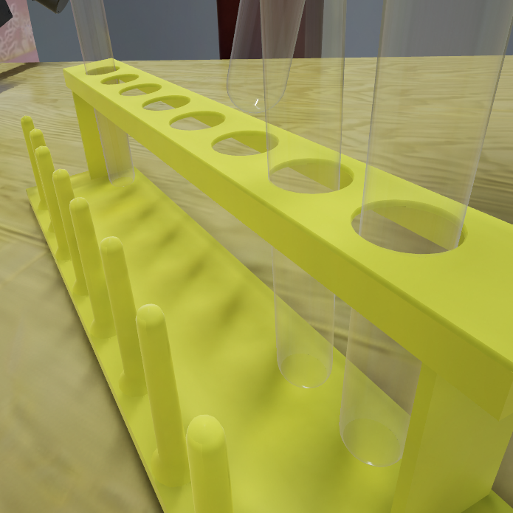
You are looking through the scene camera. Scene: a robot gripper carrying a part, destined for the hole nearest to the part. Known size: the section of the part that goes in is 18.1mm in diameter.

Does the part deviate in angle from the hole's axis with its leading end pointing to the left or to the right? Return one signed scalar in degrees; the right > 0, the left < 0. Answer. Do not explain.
-12

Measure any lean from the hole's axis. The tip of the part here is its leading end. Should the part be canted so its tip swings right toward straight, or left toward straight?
Right

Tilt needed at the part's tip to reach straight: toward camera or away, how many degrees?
Away, 6°

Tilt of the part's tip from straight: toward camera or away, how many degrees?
Toward, 6°

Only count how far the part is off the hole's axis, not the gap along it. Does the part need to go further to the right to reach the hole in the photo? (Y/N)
N

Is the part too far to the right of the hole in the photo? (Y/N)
Y

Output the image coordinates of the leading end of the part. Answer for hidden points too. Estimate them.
[250, 112]

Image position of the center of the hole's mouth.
[244, 142]

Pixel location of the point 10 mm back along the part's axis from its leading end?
[256, 81]

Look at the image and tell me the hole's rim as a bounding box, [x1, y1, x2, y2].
[211, 130, 278, 155]

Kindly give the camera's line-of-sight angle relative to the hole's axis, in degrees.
68

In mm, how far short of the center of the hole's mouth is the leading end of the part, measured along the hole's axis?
10.0 mm

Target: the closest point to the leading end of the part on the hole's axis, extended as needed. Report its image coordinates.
[243, 113]

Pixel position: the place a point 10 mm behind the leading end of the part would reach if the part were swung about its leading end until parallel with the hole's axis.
[249, 81]

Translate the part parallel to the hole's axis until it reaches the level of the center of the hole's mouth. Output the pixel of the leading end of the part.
[251, 141]

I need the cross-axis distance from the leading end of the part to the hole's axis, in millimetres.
2.3
